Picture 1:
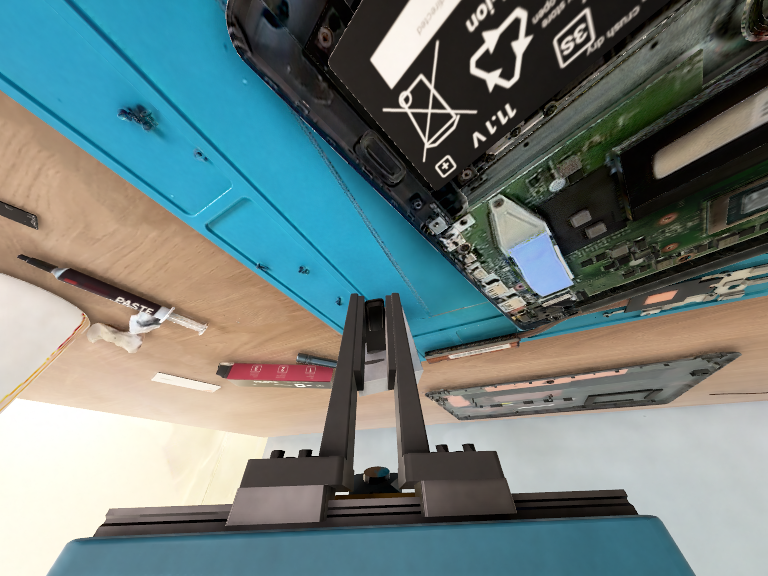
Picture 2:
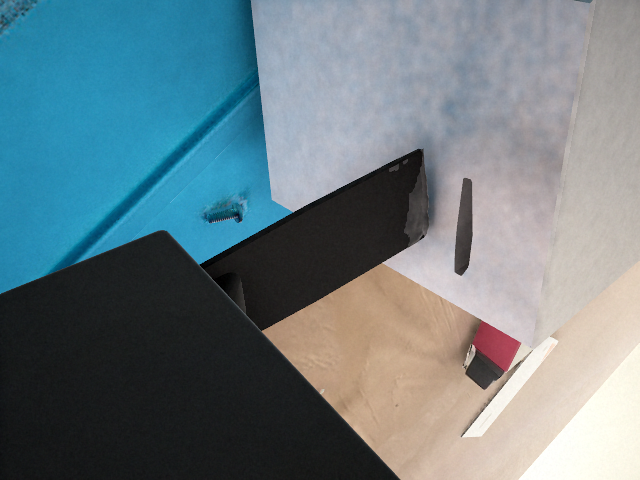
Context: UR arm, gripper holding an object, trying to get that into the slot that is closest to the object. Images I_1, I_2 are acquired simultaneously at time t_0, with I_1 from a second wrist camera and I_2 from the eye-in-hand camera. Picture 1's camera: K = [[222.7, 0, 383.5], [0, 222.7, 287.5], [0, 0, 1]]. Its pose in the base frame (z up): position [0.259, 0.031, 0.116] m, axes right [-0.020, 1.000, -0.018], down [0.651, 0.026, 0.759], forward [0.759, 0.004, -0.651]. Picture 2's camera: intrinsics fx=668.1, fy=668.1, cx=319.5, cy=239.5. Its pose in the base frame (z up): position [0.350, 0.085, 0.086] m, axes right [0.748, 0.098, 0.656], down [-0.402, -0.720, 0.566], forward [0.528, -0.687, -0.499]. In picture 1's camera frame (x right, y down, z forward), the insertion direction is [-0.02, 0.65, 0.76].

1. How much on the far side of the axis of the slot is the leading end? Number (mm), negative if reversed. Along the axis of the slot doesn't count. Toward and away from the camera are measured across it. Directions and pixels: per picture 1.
6.6
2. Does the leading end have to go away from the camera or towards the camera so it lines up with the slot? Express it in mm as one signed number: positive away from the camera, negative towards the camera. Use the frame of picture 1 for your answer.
-6.6
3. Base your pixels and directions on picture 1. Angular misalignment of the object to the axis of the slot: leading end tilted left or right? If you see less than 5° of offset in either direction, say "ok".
ok
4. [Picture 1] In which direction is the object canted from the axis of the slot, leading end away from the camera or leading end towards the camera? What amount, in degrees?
Towards, 0.7°
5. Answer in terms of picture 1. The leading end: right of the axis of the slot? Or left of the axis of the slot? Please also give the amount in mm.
Right, 2.6 mm
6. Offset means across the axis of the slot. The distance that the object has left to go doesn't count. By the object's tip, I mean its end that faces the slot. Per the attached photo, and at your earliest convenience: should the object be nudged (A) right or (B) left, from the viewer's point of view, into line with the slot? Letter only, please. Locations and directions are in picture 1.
B
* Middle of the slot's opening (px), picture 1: [373, 361]
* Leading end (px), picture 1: [377, 352]
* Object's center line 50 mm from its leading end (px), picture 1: [375, 312]
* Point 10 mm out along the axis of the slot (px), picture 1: [373, 355]
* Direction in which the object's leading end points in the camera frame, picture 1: [0.00, 0.66, 0.75]
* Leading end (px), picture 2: [428, 193]
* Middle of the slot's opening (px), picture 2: [464, 229]
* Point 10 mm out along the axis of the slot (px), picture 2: [415, 260]
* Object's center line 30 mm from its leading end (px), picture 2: [253, 290]
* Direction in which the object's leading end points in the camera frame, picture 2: [0.76, -0.41, 0.51]
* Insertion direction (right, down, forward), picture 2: [0.75, -0.40, 0.53]
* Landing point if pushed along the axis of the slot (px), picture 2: [431, 191]
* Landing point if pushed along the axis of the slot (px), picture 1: [377, 352]
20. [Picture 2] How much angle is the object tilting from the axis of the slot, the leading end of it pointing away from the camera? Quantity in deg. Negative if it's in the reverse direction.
-1.2
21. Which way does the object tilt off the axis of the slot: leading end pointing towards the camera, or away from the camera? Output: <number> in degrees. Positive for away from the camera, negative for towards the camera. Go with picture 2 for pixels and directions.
-1.2
